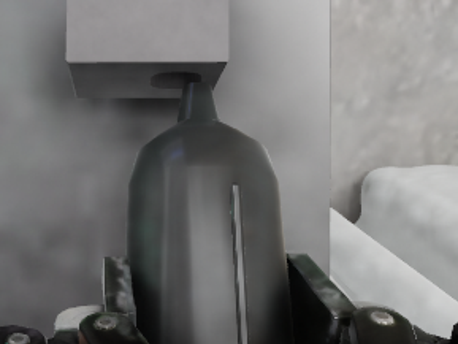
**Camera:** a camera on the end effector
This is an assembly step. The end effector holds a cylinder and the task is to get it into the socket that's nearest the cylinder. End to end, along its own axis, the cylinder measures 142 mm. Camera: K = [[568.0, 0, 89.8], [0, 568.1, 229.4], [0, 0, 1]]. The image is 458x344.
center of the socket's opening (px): [175, 80]
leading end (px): [196, 89]
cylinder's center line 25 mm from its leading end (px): [198, 159]
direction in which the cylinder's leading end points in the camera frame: [0.03, -0.96, 0.29]
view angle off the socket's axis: 71°
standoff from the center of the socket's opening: 4 mm
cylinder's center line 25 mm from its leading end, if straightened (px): [196, 164]
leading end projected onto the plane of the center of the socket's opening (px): [196, 78]
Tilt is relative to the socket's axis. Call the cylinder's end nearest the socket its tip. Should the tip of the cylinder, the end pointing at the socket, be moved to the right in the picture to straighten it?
Yes
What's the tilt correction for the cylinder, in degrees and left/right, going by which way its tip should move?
2° right
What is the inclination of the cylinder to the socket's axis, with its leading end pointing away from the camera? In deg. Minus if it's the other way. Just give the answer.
13
